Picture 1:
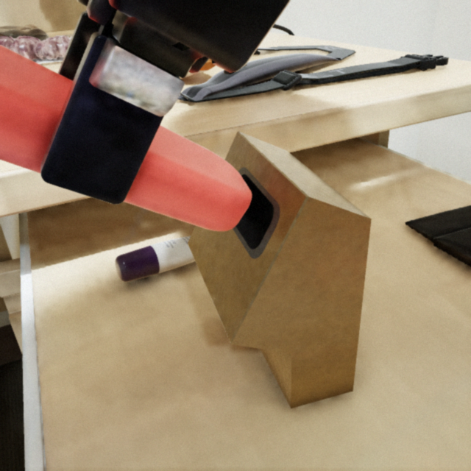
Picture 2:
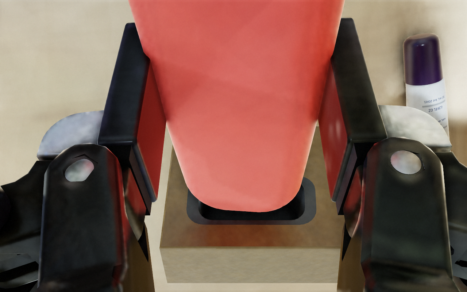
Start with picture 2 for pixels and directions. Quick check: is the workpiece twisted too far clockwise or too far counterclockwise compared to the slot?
clockwise
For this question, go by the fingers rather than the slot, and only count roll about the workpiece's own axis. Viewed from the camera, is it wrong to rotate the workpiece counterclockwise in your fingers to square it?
No
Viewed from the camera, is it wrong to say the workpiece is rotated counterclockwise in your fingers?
Yes
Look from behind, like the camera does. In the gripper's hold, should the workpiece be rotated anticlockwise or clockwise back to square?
It should be rotated anticlockwise by 5.4 degrees.
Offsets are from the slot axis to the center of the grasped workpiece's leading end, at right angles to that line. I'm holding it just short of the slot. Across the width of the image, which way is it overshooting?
To the left.
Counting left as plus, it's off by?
3 mm
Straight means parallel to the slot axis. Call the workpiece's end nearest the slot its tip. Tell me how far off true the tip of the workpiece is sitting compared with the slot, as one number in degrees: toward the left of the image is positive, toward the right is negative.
-2.7°
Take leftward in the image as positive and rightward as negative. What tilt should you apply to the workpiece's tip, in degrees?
2.7°
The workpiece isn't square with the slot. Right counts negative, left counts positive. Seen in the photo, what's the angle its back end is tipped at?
2.7°
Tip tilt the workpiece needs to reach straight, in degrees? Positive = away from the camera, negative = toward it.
-5.9°
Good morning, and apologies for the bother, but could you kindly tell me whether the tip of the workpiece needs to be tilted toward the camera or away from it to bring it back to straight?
Toward
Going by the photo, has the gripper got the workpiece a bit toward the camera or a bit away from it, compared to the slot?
A bit toward the camera, 3 mm.
